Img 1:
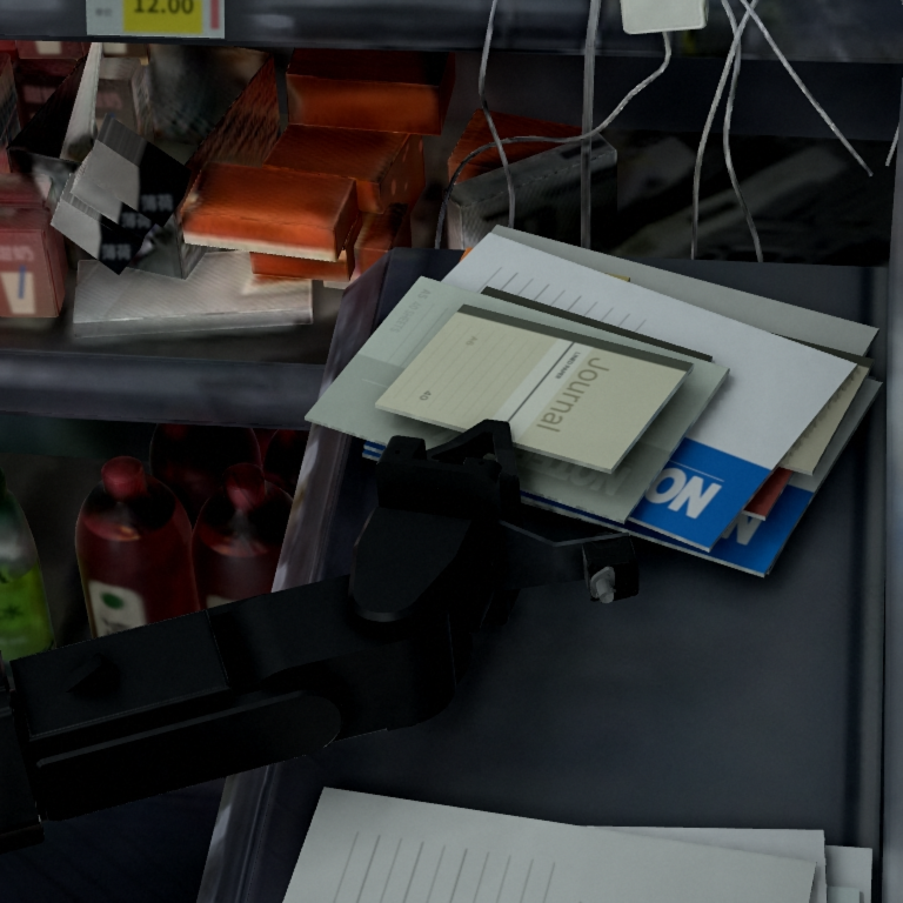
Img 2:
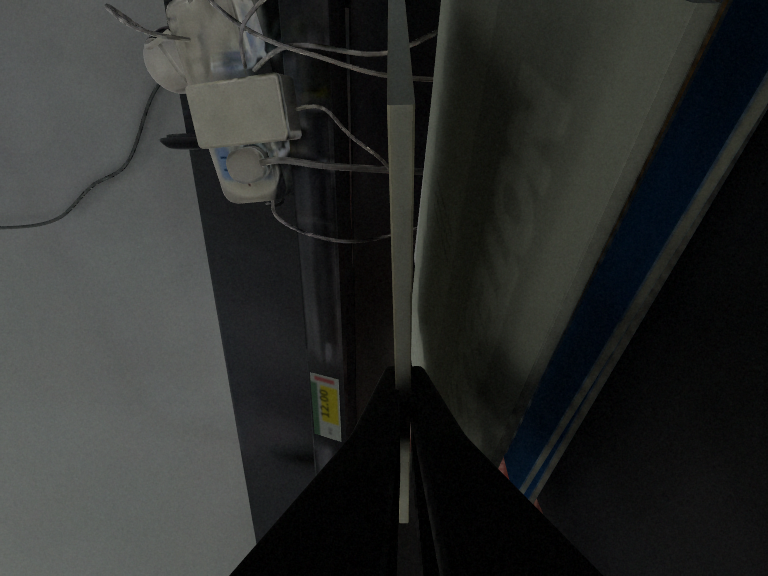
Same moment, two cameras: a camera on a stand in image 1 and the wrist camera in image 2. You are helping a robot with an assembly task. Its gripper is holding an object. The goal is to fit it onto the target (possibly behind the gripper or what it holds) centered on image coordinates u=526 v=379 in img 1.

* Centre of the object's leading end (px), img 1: (535, 388)
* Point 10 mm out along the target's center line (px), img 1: (526, 365)
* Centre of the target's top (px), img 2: (435, 273)
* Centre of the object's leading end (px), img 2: (405, 275)
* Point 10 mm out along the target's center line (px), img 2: (409, 273)
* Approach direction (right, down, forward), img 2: [1.00, 0.00, 0.04]
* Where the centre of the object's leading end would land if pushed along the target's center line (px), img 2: (447, 275)
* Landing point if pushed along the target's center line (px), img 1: (535, 406)
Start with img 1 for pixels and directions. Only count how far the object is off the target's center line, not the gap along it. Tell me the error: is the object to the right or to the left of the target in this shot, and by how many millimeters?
To the right, 5 millimeters
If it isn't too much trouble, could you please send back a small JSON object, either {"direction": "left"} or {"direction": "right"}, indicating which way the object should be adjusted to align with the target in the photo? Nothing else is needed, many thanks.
{"direction": "left"}
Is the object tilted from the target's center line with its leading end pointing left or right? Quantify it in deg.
2° right
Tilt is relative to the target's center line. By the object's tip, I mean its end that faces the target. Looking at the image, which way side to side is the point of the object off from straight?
Right
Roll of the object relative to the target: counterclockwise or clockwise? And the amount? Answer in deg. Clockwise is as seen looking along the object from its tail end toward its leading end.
1° clockwise
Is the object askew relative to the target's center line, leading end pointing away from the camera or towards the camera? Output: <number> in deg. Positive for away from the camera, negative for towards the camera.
-4
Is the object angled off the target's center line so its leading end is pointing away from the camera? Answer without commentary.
No
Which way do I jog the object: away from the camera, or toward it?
away
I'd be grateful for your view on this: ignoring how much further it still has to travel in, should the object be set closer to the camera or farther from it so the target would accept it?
farther
